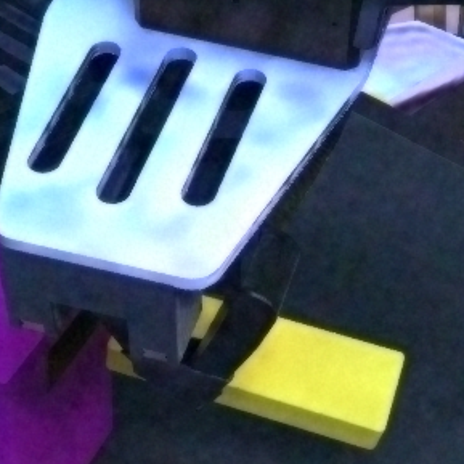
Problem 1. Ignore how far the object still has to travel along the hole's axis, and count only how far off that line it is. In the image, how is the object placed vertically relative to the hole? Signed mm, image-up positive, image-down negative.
+8 mm
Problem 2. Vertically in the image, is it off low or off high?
High
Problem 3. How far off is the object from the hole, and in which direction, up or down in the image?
8 mm up
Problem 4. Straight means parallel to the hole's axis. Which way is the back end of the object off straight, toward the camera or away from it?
Away from the camera, by 7.6°.
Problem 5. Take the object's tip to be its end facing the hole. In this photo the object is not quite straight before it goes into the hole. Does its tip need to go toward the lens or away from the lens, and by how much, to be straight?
Away from the lens, 7.6°
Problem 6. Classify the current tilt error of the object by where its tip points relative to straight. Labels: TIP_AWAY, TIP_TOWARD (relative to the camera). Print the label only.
TIP_TOWARD
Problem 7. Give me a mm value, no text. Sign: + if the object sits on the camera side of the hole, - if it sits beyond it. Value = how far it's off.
-20
